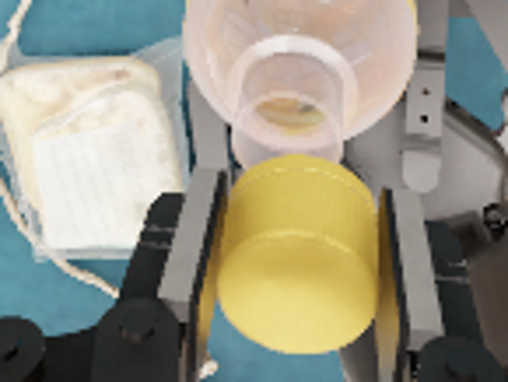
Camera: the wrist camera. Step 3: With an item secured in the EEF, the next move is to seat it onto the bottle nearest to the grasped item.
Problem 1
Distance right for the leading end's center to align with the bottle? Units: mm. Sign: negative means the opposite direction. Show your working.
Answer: Leading end at (301, 216), bottle at (287, 141)
Gap along the axis ≈ 19.4 mm
Pushed straight on, it lands at (304, 158)
Its miss has a component of 18.8 px right
Scale that way ≈ 4.46 px/mm
Offset = 18.8 / 4.46 = 4.2 mm
Answer: -4.2
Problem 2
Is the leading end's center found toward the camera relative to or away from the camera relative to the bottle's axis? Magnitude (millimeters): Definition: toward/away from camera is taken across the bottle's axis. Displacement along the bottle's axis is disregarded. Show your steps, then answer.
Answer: Leading end at (301, 216), bottle at (287, 141)
Gap along the axis ≈ 19.4 mm
Pushed straight on, it lands at (304, 158)
Its miss has a component of 15.4 px away from the camera
Scale that way ≈ 3.86 px/mm
Offset = 15.4 / 3.86 = 4.0 mm
Answer: 4.0 mm away
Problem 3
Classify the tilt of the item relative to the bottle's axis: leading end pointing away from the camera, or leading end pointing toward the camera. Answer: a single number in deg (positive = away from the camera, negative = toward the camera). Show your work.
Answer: Leading end at (301, 216)
20 mm back along its center line: (296, 297)
If it were straight, that would be at (297, 289)
The difference has a component of 8.1 px away from the camera
At about 4.53 px/mm, that's 8.1 / 4.53 = 1.8 mm
Its back end leans asin(1.8 / 20) = 5° that way, so its leading end points toward the camera
Answer: -5
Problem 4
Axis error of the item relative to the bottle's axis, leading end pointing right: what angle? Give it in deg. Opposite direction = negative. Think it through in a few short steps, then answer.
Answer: Leading end at (301, 216)
20 mm back along its center line: (296, 297)
If it were straight, that would be at (297, 289)
The difference has a component of 0.5 px left
At about 5.55 px/mm, that's 0.5 / 5.55 = 0.1 mm
Its back end leans asin(0.1 / 20) = 0° that way
Answer: 0
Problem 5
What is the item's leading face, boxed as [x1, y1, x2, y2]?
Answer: [227, 155, 377, 273]
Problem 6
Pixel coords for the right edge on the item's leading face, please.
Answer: (376, 224)
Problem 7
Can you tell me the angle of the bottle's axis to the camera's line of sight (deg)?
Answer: 34
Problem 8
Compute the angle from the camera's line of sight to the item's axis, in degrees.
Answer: 43
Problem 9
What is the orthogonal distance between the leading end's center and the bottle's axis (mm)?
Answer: 5.8
